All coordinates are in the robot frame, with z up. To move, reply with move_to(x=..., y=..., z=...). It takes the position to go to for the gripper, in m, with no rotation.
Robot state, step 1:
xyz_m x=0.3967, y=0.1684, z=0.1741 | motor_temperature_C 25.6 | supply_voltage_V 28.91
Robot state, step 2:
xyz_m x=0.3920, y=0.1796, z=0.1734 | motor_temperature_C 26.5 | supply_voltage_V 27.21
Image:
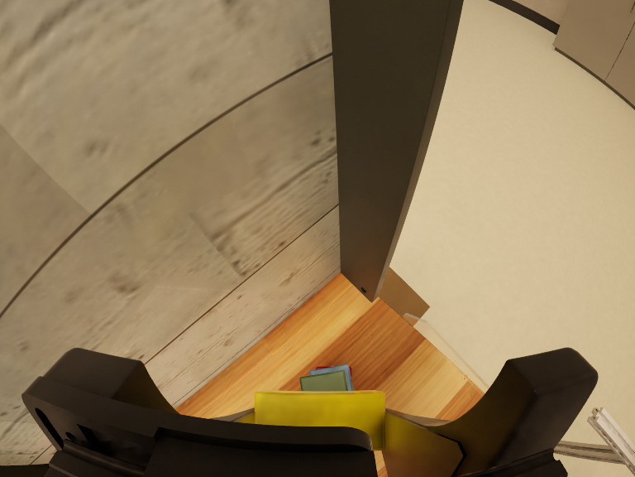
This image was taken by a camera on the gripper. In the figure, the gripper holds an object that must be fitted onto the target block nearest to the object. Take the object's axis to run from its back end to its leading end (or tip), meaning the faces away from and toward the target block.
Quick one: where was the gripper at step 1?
x=0.3967, y=0.1684, z=0.1741

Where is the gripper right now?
x=0.3920, y=0.1796, z=0.1734

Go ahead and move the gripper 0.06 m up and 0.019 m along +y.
move_to(x=0.3920, y=0.1986, z=0.2334)
